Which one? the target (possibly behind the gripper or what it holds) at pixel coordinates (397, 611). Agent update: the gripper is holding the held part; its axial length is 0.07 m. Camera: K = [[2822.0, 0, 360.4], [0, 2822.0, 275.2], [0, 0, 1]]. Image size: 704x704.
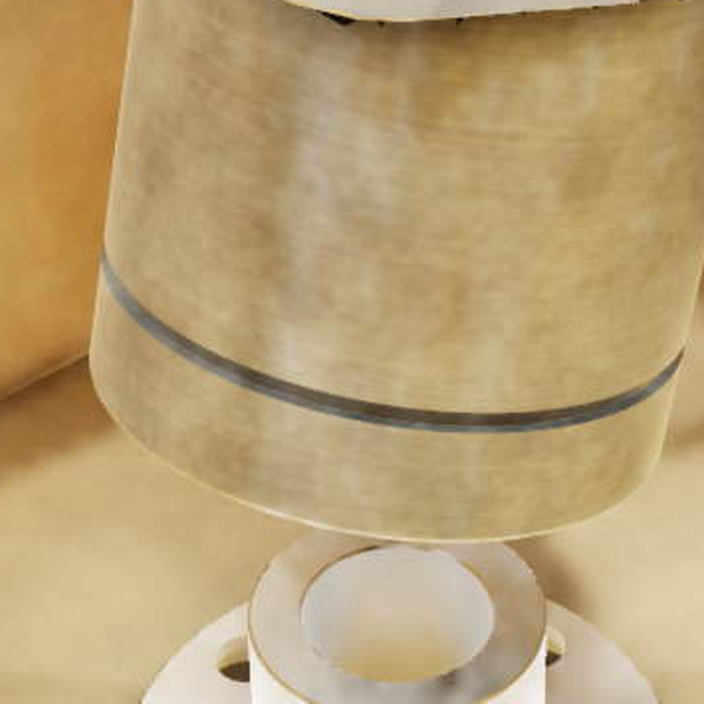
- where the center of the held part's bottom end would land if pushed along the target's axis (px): [380, 613]
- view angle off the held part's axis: 63°
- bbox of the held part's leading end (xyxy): [89, 265, 659, 547]

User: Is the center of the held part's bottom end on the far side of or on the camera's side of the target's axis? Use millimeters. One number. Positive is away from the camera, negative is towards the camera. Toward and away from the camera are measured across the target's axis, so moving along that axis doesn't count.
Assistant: -0.3
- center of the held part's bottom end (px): [376, 394]
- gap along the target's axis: 27.1 mm
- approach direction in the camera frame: [0.02, 0.79, 0.61]

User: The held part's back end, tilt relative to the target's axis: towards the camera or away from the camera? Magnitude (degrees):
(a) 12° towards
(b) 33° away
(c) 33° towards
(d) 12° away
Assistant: d

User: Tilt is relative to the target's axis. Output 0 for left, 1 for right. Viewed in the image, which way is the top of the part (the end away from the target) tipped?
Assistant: 1
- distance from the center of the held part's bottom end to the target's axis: 1.6 mm
